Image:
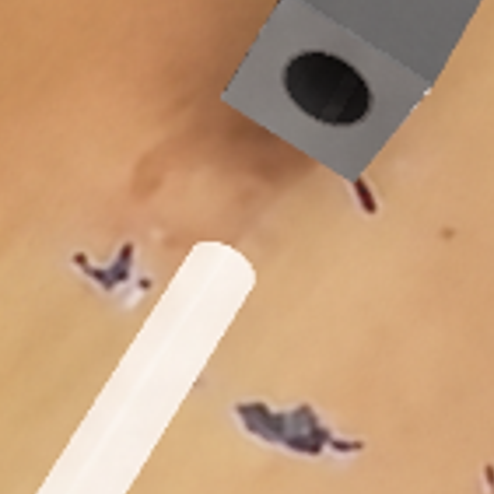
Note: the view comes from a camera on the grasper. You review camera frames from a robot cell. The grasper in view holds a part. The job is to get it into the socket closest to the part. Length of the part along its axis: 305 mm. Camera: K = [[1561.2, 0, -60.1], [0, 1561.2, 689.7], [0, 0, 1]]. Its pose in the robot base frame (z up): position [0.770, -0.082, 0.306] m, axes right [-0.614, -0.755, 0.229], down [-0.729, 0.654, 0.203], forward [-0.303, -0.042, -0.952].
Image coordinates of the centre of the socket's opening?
x=327, y=89
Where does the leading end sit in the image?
x=222, y=266
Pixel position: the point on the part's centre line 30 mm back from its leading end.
x=133, y=420
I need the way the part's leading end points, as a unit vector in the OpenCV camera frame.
[0.49, -0.83, 0.28]
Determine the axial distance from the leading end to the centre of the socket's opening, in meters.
0.0375 m
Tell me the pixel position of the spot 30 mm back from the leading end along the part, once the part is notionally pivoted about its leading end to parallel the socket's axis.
x=132, y=420
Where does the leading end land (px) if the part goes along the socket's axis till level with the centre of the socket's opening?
x=326, y=90
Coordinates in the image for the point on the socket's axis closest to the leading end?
x=222, y=266
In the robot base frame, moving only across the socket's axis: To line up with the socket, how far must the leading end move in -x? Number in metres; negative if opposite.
-0.0001
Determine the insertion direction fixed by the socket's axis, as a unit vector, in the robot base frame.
[0.21, -0.92, -0.32]
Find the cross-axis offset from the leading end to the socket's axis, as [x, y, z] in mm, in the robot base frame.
[0.1, 0.0, 0.2]
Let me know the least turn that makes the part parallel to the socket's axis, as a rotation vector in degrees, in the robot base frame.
[0, 0, 0]
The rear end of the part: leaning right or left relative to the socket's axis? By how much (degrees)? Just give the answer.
0°
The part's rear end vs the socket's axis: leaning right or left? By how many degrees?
0°
